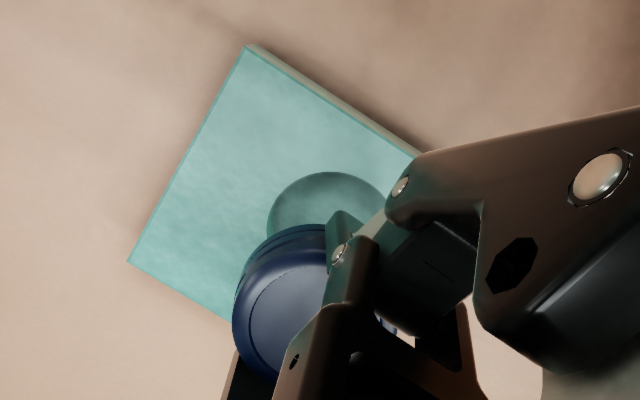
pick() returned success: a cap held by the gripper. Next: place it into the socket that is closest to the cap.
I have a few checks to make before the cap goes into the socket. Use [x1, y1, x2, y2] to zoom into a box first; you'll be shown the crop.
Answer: [130, 40, 480, 390]
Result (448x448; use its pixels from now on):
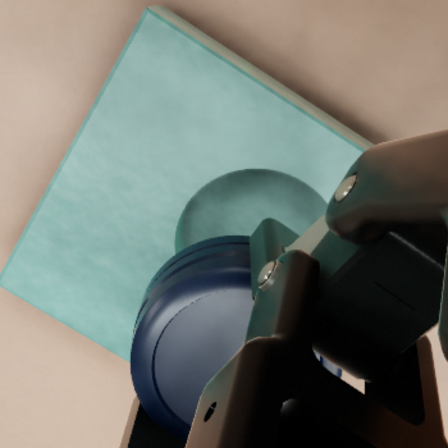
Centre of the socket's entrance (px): (257, 249)
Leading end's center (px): (234, 324)
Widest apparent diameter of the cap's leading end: 190 px
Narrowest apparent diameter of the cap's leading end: 171 px
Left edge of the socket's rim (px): (175, 233)
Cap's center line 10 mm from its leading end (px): (236, 345)
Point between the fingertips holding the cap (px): (237, 330)
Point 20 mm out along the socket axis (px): (252, 281)
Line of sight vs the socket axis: 23.2 degrees
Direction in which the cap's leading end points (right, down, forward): [-0.05, -0.29, 0.96]
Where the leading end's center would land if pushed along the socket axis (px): (245, 270)
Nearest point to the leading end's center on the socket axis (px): (248, 299)
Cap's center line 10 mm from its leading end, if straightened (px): (229, 346)

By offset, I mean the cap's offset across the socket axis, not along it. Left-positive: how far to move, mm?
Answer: -2.2 mm

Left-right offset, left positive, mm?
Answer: 2.2 mm

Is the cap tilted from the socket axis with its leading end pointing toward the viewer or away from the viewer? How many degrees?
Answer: 3.6 degrees away

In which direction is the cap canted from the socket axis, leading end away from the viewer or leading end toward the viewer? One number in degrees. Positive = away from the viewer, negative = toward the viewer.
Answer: 3.6

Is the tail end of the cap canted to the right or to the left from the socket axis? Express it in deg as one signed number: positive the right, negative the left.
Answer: 7.4

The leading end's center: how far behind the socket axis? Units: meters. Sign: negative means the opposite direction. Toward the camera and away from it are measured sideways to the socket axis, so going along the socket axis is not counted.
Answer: 0.0071

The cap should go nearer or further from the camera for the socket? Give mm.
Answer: Nearer, 7.1 mm.
